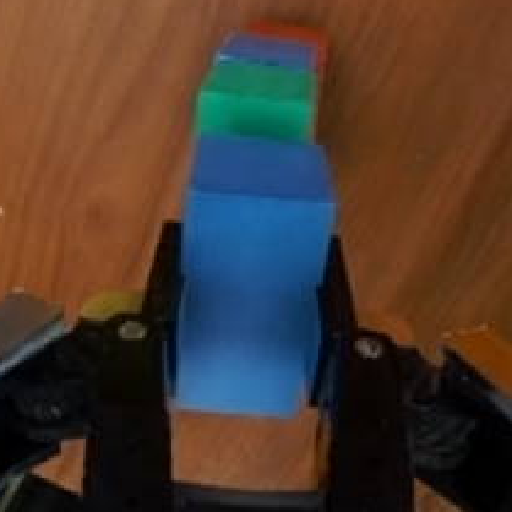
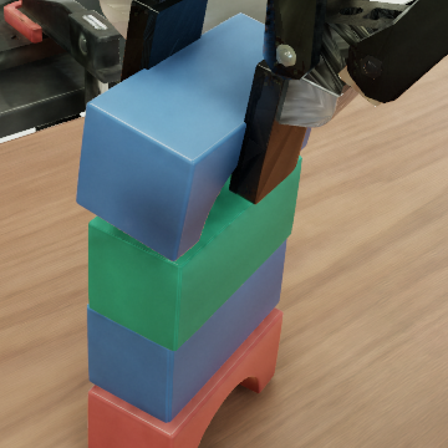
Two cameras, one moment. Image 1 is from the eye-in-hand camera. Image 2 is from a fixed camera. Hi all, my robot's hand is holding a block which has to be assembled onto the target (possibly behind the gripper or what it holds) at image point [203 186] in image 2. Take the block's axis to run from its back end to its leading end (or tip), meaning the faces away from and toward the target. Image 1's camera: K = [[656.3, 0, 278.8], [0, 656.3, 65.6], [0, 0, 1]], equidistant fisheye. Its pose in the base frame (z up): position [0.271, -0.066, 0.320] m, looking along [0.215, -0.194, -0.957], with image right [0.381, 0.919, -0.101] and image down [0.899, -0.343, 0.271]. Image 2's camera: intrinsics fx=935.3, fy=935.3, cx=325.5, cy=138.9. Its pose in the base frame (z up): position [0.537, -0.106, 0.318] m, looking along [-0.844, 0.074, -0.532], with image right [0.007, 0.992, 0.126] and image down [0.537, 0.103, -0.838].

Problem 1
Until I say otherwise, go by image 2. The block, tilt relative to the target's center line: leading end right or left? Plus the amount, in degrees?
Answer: Left, 5.6 deg

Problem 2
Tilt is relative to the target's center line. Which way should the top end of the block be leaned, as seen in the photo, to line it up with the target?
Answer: Left

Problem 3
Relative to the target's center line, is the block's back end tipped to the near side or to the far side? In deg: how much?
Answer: Near side, 4.6 deg

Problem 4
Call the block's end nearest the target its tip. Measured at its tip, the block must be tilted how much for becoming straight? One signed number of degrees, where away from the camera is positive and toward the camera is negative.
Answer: -4.6°

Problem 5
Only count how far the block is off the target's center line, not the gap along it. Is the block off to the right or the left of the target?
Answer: It's off to the left.

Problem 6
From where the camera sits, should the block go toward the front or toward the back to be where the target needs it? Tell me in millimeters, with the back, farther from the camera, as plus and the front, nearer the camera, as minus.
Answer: +6.7 mm

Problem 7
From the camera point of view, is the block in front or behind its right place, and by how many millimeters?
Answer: In front, 6.7 mm

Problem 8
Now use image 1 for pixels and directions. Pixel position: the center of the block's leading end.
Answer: [247, 246]

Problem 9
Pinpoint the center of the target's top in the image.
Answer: [244, 206]

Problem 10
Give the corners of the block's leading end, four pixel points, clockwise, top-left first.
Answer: [197, 130], [322, 142], [290, 340], [184, 331]

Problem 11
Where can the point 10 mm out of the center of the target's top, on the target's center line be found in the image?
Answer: [238, 225]

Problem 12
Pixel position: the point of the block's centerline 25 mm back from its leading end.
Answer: [245, 309]

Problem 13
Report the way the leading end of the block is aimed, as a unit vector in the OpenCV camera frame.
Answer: [-0.02, -0.30, 0.95]

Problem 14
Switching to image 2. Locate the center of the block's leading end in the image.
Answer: [199, 173]

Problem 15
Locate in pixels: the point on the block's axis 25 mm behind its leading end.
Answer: [215, 92]

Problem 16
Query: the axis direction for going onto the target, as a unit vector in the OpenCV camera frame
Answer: [-0.13, 0.84, 0.53]

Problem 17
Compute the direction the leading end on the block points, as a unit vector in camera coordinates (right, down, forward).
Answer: [-0.23, 0.78, 0.58]

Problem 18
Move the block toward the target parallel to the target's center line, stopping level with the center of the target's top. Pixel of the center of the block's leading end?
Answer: [198, 201]

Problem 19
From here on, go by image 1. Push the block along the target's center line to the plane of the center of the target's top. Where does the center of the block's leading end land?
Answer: [252, 228]

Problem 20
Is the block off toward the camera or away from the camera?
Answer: away from the camera

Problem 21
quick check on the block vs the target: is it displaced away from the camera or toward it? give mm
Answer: away from the camera, 5.7 mm

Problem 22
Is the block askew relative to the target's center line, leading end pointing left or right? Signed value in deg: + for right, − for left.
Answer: -7.3

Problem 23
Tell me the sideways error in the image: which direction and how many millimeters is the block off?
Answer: Right, 3.7 mm

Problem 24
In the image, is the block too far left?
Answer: No
